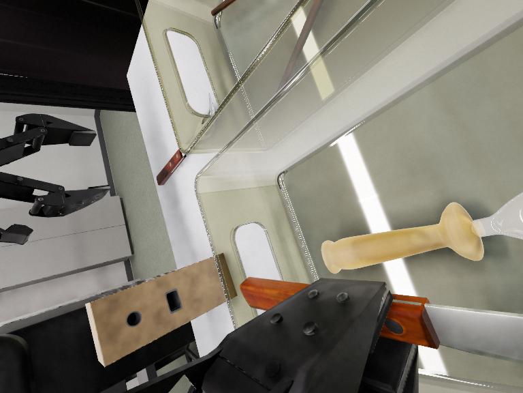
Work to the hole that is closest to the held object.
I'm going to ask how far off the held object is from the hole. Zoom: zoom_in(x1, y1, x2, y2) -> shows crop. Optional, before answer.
zoom_in(130, 203, 320, 393)
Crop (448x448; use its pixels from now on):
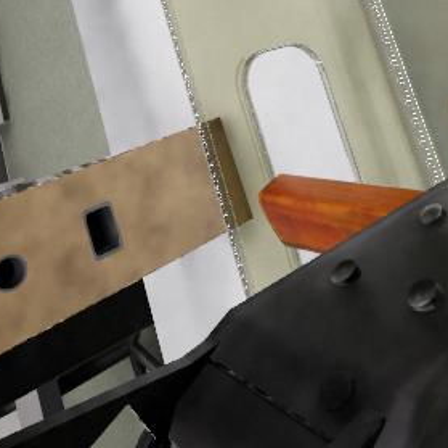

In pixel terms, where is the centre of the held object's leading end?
(280, 208)

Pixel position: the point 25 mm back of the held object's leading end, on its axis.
(343, 219)

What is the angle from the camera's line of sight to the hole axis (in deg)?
19°

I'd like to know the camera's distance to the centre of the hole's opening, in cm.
27.0 cm

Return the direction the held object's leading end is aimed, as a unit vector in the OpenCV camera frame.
[-0.59, 0.21, 0.78]

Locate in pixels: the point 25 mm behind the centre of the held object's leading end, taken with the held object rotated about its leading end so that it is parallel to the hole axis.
(344, 201)

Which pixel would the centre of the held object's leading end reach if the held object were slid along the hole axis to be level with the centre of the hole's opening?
(108, 230)

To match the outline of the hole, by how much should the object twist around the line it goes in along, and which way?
Clockwise, 16°.

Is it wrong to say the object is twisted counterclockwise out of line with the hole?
No

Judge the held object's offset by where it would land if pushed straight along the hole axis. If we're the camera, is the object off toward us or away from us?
away from us

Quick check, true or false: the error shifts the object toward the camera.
False

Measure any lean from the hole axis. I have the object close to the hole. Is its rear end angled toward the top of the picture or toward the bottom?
Bottom

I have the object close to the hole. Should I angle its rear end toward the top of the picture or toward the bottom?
Top
